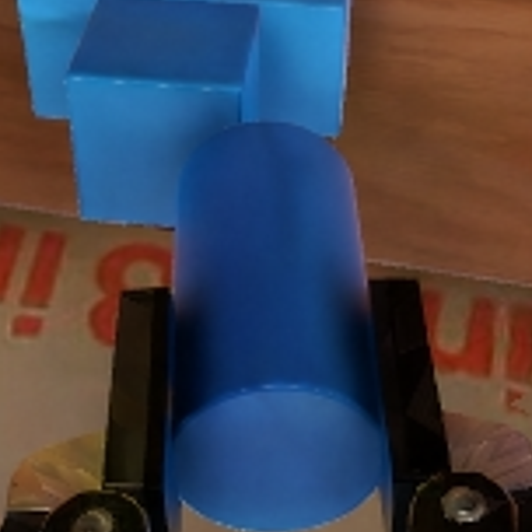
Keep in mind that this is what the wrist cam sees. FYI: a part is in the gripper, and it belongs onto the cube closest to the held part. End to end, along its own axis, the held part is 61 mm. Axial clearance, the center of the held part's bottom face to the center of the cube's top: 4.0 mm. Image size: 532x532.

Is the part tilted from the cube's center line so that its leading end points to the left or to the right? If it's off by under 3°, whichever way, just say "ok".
left

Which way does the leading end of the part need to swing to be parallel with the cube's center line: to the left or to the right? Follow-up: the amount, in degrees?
right, 7°

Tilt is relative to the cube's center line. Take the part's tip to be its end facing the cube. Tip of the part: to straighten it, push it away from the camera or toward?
Toward

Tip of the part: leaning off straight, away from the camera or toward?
Away

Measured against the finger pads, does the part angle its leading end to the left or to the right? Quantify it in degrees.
0°
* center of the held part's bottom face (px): (265, 193)
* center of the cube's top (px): (156, 158)
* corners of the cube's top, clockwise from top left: (62, 74), (242, 89), (241, 235), (78, 221)
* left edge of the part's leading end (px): (177, 178)
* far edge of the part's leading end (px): (248, 261)
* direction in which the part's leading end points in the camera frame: [-0.07, -0.66, 0.75]
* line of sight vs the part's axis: 36°
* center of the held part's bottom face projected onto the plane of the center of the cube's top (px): (268, 179)
